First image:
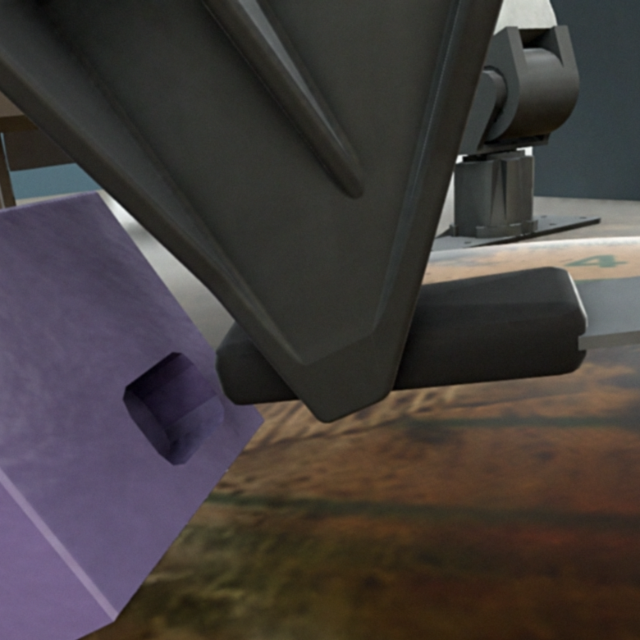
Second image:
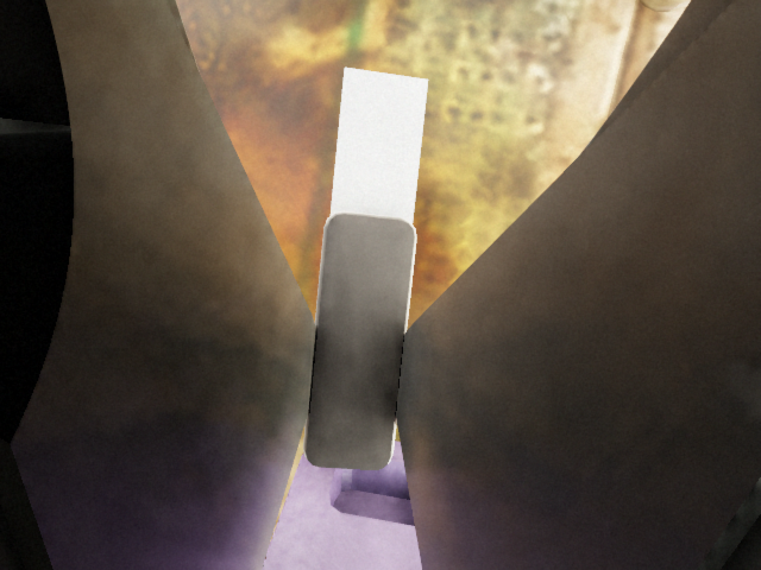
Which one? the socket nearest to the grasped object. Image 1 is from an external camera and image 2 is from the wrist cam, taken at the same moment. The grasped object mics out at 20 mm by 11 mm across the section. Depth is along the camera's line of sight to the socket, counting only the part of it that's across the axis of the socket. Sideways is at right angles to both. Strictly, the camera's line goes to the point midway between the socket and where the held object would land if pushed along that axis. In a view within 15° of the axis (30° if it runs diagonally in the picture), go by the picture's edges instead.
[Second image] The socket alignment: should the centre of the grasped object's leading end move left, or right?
right
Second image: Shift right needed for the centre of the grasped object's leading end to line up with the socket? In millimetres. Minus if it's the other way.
+9.0
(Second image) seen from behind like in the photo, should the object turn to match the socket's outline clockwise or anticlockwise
clockwise
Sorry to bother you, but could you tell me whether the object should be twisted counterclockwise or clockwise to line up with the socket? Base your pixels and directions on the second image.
Clockwise
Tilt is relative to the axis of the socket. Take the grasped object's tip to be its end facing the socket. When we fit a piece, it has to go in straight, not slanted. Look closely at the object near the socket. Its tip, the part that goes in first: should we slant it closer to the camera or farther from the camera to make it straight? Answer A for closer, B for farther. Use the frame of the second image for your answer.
B
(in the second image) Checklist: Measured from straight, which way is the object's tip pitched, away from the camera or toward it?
The tip is pitched 25° toward the camera.
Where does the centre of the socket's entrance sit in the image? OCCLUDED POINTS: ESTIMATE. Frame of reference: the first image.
[178, 404]
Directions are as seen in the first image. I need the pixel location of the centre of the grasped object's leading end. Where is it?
[229, 357]
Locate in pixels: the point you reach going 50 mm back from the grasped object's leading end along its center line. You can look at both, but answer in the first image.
[537, 320]
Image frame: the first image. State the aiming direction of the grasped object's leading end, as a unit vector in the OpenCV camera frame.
[-0.94, 0.09, 0.34]
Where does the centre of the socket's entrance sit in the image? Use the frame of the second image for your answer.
[382, 487]
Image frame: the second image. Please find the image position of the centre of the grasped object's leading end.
[346, 461]
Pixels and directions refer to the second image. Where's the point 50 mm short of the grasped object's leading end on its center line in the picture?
[369, 242]
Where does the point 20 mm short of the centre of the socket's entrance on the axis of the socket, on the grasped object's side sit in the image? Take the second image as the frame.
[391, 429]
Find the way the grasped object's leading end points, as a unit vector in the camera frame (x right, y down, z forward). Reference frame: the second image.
[-0.10, 0.99, 0.06]
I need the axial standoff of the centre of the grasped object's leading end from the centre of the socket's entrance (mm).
8.4 mm
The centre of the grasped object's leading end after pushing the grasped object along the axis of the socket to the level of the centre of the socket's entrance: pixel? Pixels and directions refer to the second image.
[345, 485]
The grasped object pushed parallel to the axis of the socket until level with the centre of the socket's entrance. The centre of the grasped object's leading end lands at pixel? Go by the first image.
[195, 380]
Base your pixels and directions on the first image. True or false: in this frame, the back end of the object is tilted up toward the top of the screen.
False
